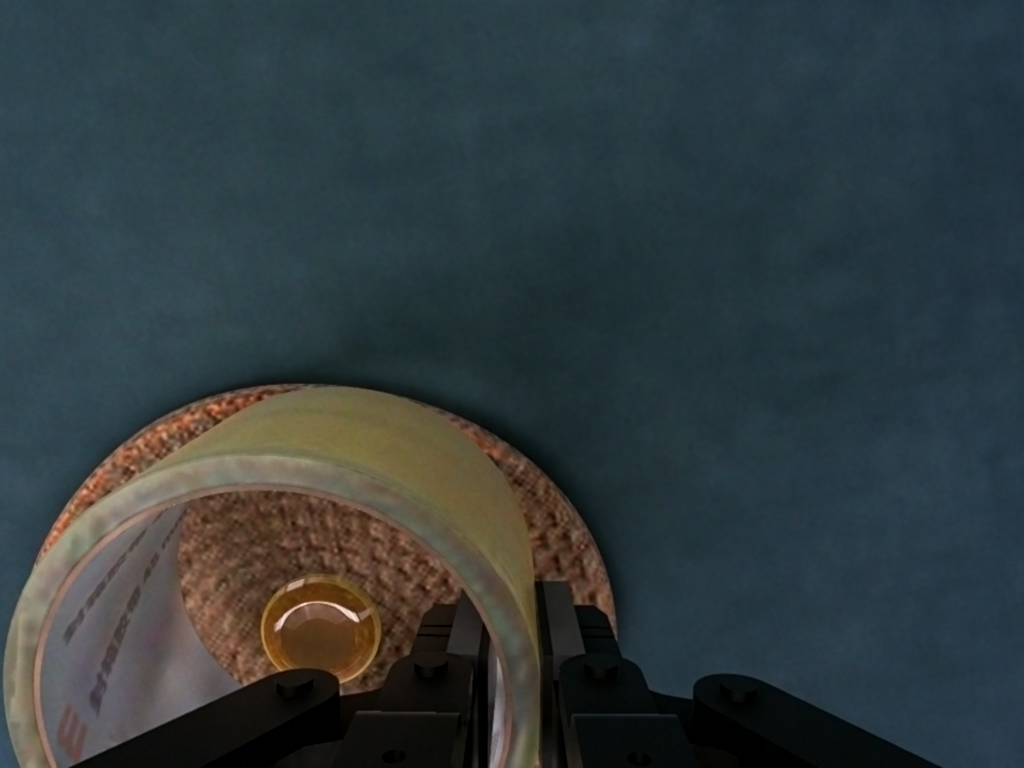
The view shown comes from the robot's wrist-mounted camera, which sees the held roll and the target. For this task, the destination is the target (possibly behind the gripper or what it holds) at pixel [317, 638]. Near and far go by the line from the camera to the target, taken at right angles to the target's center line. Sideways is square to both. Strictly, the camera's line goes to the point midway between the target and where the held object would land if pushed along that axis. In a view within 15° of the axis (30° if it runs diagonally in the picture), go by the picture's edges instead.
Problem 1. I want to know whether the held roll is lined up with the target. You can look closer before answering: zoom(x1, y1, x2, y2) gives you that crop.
zoom(40, 158, 650, 768)
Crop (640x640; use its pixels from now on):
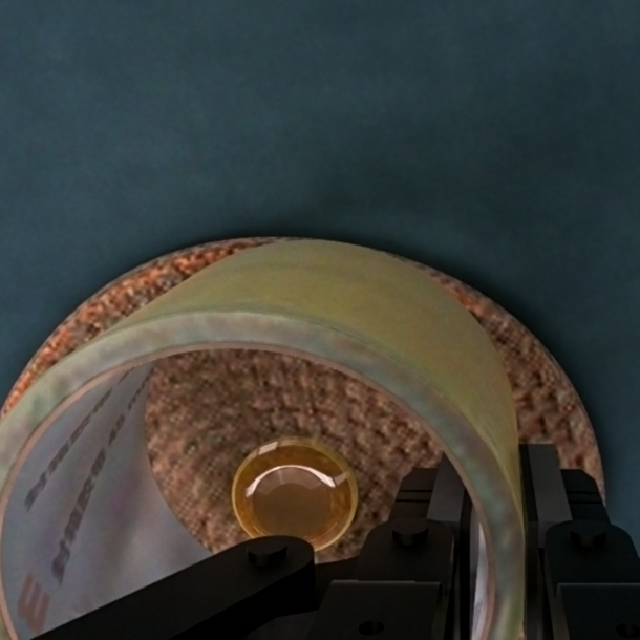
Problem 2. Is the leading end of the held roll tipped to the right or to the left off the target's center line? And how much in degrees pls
1° right
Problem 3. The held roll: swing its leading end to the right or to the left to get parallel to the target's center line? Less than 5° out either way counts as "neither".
neither
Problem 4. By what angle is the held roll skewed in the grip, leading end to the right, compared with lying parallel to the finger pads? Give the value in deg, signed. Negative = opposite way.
-1
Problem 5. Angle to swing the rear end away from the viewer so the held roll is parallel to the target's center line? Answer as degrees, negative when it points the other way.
-1
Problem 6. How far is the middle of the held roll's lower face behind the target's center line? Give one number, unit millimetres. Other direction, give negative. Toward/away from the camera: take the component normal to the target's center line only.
-23
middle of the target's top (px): (291, 504)
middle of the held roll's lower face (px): (317, 435)
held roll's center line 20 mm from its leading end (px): (295, 479)
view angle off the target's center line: 31°
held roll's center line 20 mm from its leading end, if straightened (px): (297, 478)
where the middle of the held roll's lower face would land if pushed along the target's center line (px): (325, 419)
